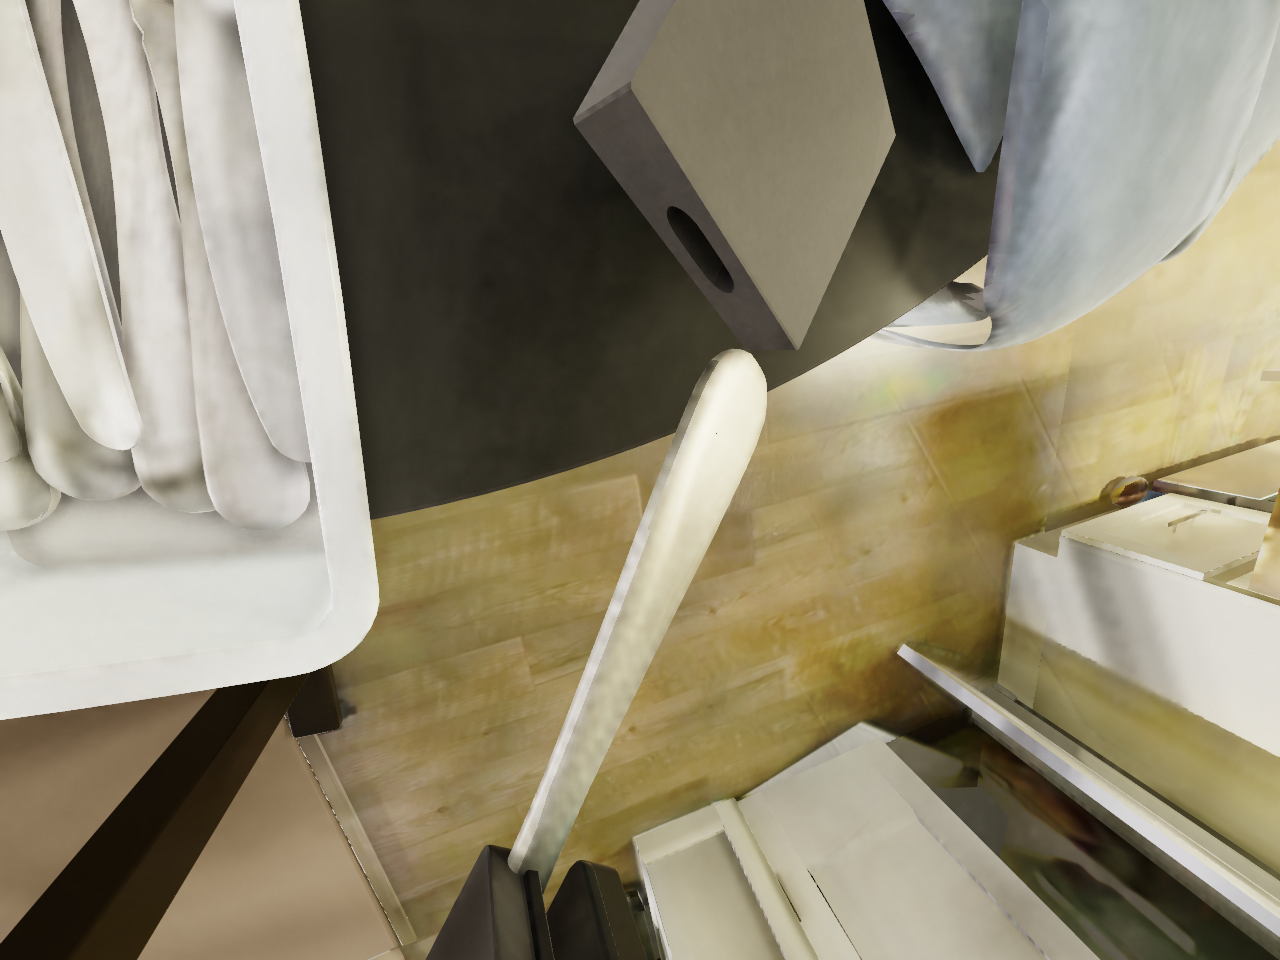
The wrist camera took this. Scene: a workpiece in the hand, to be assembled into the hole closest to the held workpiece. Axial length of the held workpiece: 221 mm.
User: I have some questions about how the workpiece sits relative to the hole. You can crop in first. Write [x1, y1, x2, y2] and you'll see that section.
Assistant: [550, 130, 1140, 720]
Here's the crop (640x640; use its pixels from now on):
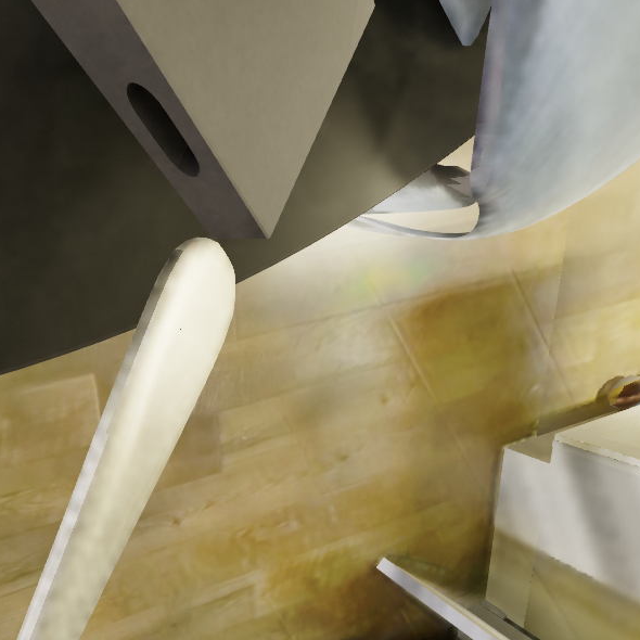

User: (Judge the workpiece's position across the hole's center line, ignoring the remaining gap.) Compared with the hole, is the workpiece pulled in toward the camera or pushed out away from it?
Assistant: Pushed out

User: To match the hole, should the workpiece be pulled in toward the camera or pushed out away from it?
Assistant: Pulled in

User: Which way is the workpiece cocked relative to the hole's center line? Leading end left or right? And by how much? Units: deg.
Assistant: Left, 0.3 deg

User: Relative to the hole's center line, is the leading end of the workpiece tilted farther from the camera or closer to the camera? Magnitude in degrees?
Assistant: Farther, 6.0 deg

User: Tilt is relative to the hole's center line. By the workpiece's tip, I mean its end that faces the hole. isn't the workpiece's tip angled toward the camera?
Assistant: no
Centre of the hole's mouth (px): (165, 134)
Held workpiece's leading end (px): (220, 250)
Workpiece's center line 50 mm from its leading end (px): (99, 523)
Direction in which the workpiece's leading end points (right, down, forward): [0.42, -0.88, 0.22]

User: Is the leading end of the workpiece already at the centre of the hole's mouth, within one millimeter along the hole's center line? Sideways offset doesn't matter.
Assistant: No
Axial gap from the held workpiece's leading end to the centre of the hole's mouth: 13.9 mm
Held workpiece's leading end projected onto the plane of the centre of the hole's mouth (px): (251, 182)
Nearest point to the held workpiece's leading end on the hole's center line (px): (131, 202)
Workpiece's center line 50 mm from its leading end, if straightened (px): (95, 518)
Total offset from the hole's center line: 17.4 mm
